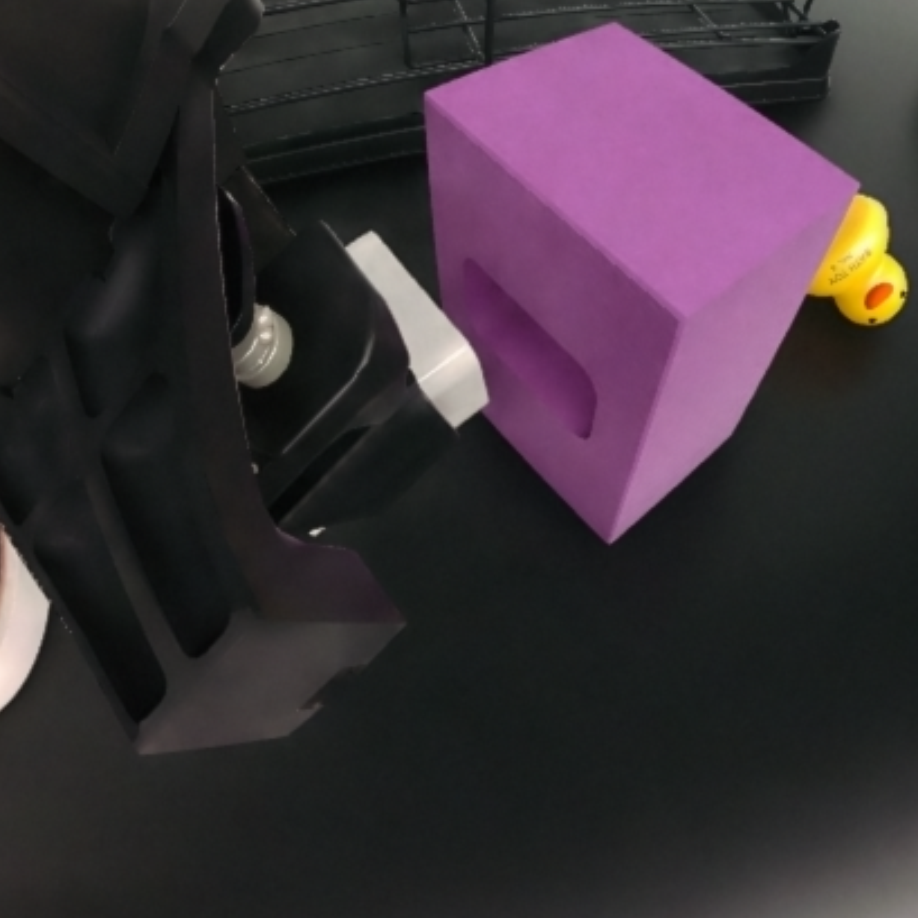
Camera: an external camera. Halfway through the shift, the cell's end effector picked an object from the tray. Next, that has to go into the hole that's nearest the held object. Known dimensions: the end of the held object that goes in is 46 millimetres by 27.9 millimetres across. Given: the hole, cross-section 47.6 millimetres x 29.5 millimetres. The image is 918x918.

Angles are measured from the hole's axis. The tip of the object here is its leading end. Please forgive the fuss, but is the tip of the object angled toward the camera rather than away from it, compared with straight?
Yes
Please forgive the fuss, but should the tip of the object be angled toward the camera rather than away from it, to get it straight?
No
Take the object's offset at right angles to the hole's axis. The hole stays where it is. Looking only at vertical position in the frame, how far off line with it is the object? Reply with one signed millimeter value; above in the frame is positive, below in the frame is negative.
+18.6 mm
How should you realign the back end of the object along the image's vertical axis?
Tilt it up
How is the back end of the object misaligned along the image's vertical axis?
Tilted down
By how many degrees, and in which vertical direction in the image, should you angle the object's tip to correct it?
2° down
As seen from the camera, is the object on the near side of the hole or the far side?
far
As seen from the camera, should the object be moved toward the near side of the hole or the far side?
near
